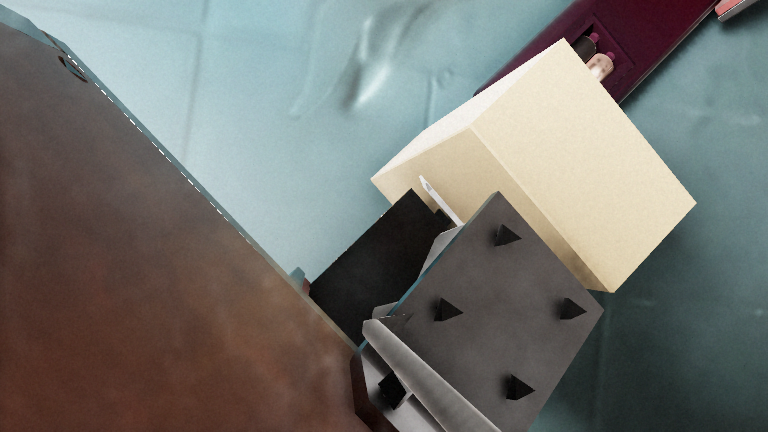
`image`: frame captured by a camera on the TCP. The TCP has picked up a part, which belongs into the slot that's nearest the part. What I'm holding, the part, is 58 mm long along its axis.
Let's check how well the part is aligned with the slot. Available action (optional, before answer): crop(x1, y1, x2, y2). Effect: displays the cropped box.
crop(310, 130, 540, 360)
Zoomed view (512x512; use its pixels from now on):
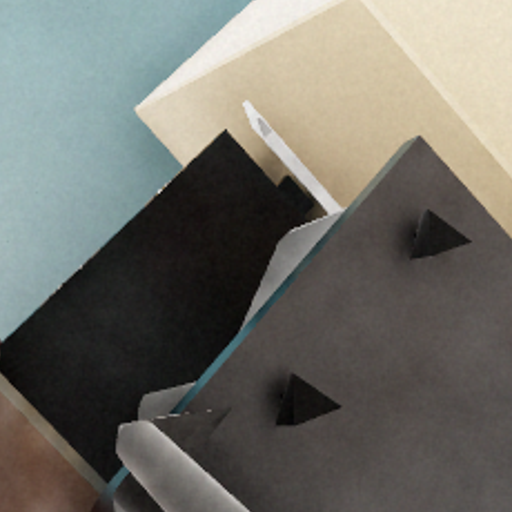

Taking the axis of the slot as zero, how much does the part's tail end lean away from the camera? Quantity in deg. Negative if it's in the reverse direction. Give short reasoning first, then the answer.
If it were straight, the part would be seen about 75° from end-on
It's seen about 71° from end-on
Its tail end leans 75 - 71 = 4° towards the camera, so its leading end points away from the camera
Final answer: -4

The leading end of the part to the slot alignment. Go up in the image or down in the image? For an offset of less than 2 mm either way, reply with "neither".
Down

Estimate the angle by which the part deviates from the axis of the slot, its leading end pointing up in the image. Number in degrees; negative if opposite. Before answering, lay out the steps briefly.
Leading end at (299, 190)
30 mm back along its center line: (156, 333)
If it were straight, that would be at (152, 331)
The difference has a component of 4.0 px down in the image
At about 7.11 px/mm, that's 4.0 / 7.11 = 0.6 mm
Its tail end leans asin(0.6 / 30) = 1° that way, so its leading end points up in the image
Final answer: 1
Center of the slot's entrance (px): (323, 198)
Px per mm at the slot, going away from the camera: 1.9
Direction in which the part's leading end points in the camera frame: [0.70, -0.67, 0.25]
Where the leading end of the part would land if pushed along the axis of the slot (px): (305, 184)
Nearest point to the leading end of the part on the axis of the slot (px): (317, 204)
